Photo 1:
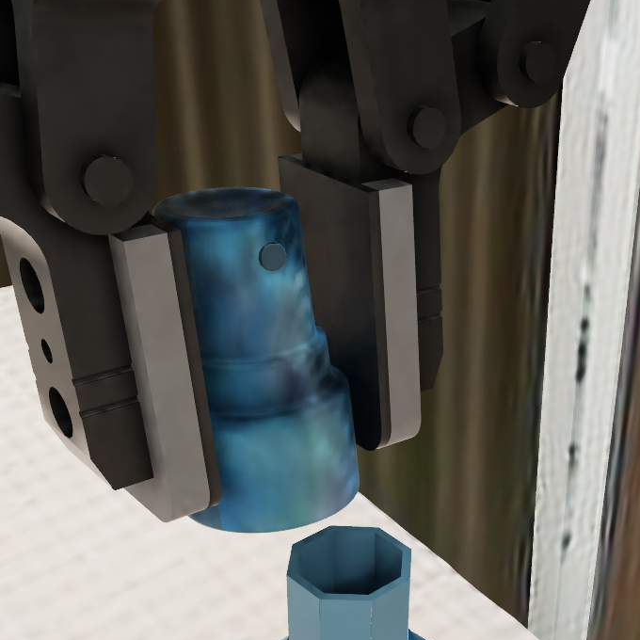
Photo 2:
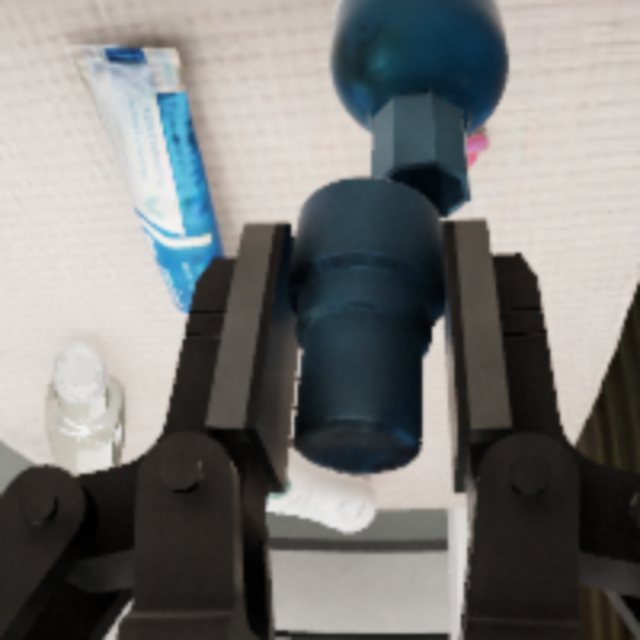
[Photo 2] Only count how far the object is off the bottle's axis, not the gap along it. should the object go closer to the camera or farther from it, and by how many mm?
farther from the camera, 6 mm

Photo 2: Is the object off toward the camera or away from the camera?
toward the camera

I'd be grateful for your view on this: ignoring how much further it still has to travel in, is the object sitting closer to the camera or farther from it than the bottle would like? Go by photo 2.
closer

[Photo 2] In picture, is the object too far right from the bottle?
No

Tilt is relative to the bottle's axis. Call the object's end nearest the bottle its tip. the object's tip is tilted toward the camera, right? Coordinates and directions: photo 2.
no

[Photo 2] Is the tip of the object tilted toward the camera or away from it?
away

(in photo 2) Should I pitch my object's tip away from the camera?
No.
